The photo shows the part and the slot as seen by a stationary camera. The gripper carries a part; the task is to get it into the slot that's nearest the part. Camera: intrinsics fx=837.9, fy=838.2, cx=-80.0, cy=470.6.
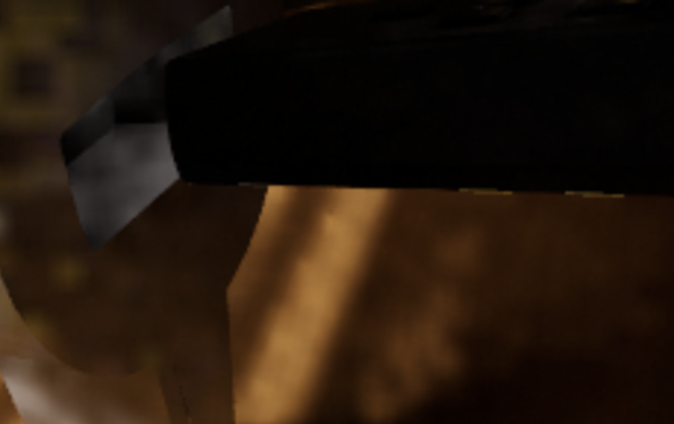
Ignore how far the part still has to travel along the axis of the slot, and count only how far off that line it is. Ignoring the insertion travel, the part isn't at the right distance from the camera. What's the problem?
It's too far from the camera.

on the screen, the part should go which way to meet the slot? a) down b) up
a

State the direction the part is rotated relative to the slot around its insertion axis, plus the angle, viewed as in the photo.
clockwise, 12°

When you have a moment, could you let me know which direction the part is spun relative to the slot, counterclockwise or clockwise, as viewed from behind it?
Clockwise

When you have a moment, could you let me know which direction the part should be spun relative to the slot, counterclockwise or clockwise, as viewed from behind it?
Counterclockwise
